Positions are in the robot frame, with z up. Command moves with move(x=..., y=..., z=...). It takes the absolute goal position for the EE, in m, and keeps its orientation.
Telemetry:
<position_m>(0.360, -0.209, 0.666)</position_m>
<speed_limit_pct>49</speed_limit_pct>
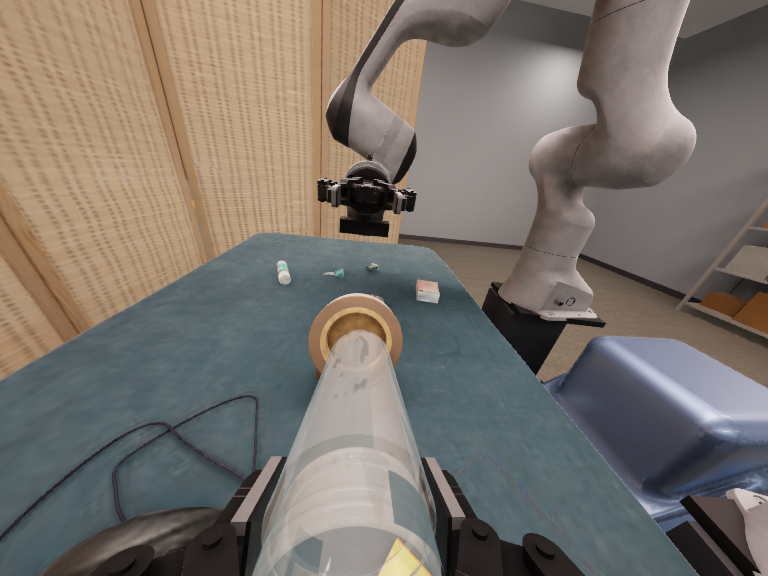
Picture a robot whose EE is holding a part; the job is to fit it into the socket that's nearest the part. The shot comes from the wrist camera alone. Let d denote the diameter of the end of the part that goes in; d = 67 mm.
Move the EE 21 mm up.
move(x=0.360, y=-0.209, z=0.687)
